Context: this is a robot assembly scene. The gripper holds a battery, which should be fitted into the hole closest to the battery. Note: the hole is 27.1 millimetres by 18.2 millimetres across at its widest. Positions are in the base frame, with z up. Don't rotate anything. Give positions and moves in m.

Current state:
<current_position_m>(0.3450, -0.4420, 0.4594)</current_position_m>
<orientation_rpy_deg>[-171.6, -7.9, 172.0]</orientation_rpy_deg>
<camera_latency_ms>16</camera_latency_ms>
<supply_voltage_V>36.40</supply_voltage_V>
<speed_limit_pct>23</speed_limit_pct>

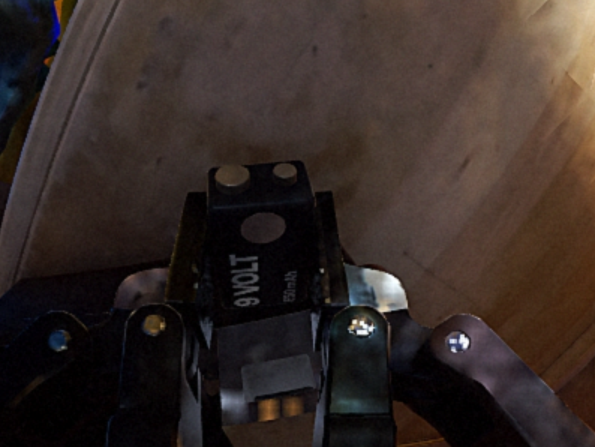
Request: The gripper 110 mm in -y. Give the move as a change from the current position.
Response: (0.0000, -0.1100, 0.0000)
